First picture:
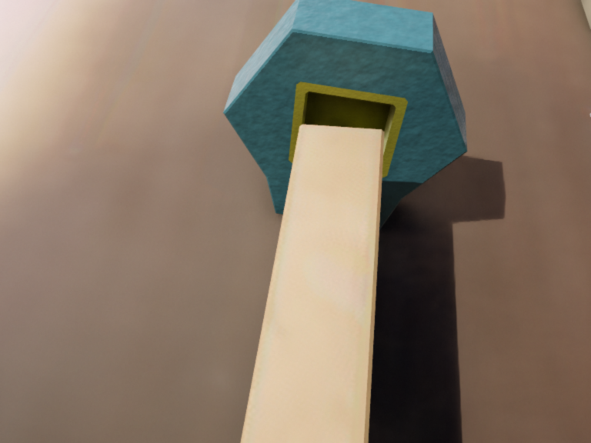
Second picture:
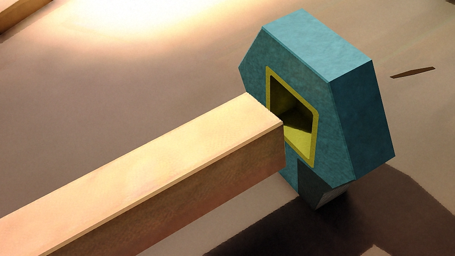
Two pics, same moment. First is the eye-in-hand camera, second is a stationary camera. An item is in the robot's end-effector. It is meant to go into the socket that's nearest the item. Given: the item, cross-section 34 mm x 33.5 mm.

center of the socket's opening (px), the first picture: (344, 132)
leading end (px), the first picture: (340, 156)
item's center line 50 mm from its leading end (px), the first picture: (329, 252)
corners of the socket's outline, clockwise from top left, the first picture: (305, 90), (396, 105), (379, 170), (297, 157)
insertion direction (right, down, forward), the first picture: [0.14, -0.75, 0.64]
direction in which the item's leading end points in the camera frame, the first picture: [0.13, -0.76, 0.64]
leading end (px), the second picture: (266, 128)
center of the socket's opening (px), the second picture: (289, 117)
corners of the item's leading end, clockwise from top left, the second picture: (246, 90), (284, 121), (287, 167), (252, 135)
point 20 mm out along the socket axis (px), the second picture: (260, 133)
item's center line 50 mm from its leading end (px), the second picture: (188, 172)
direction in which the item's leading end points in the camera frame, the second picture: [0.83, -0.44, 0.33]
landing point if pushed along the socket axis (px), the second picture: (289, 116)
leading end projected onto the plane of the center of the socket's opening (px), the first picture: (343, 132)
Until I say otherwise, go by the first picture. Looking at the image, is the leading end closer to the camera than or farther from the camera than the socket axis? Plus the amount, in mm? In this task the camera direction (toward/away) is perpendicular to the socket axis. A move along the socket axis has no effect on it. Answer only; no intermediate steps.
0 mm
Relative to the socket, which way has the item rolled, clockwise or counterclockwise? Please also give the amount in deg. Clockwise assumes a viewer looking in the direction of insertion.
counterclockwise, 6°
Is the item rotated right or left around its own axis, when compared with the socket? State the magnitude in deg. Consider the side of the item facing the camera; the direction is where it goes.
left, 6°
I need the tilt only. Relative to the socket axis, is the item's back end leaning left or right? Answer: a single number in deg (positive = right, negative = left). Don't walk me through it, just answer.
1
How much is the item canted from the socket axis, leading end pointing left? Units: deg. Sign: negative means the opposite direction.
1
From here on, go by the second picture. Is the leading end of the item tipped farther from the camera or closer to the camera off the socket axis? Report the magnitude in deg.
0°
